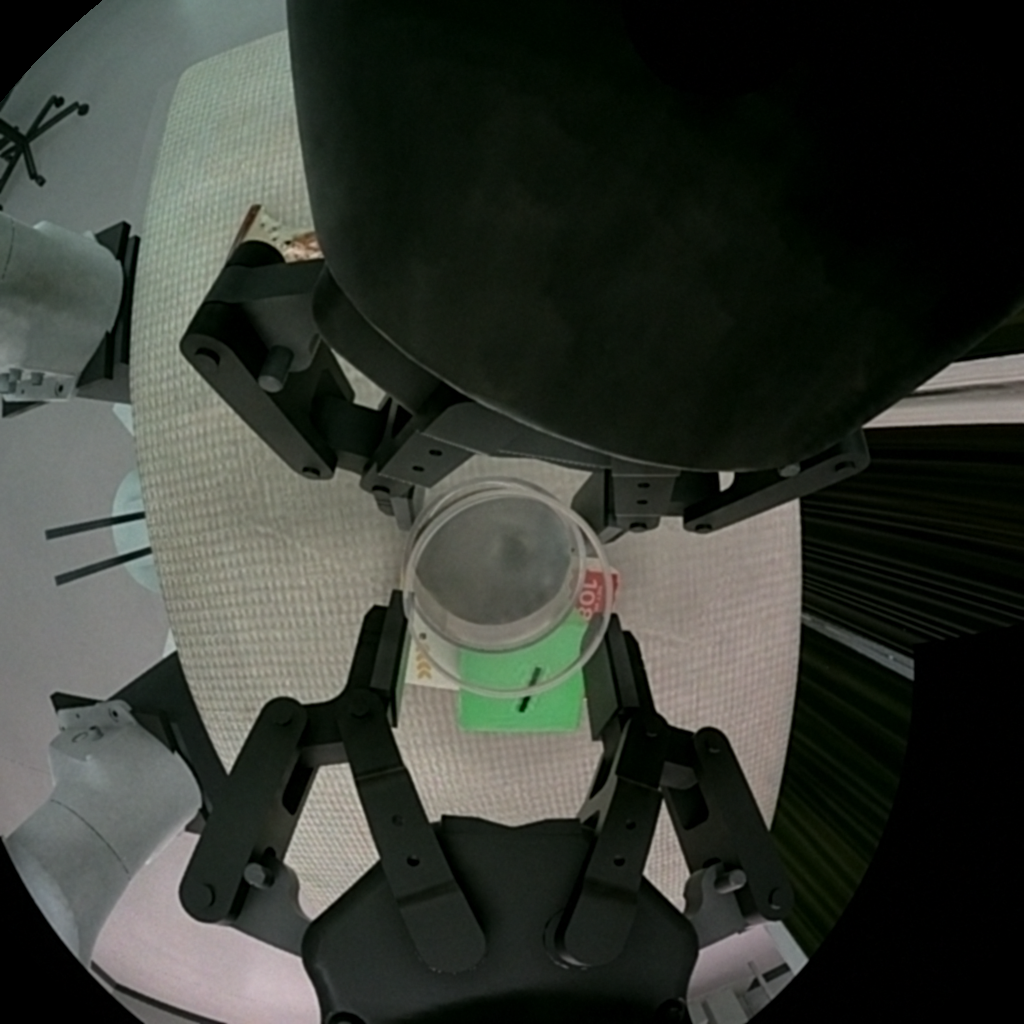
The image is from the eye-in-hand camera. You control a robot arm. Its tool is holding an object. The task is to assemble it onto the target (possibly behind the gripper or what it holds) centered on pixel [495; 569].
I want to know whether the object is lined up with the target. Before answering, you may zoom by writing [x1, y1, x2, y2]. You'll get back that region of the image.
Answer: [300, 390, 700, 790]
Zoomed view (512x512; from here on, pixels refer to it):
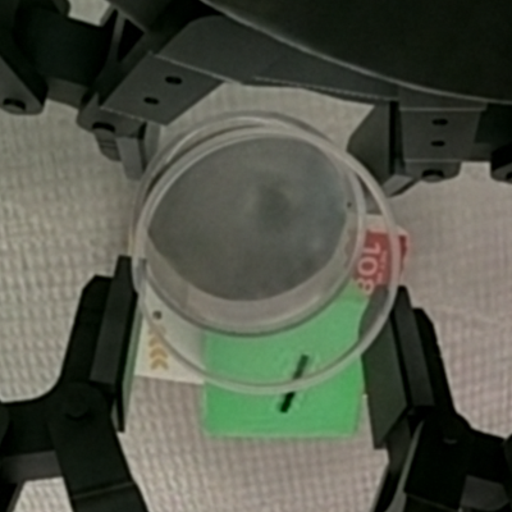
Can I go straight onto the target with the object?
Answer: No. Tilt the object's back end 5° left and 9° farther from the camera, pivoting on its leading end. Shift the object 2 mm left and 7 mm closer to the camera. Then guide it straight on.
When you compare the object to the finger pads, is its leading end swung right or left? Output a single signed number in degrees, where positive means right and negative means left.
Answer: -1
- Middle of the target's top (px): (250, 229)
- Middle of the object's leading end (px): (267, 261)
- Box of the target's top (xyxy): [130, 108, 367, 340]
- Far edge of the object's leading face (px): (306, 380)
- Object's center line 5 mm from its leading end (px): (270, 263)
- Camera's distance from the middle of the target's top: 14.2 cm
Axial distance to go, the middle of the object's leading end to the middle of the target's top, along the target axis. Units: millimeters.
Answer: Can't tell exactly from nearly end-on: roughly 0 to 14 mm. A side view would settle it.
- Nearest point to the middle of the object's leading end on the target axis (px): (252, 237)
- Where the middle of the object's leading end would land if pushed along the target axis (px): (264, 252)
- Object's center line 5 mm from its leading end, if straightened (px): (269, 267)
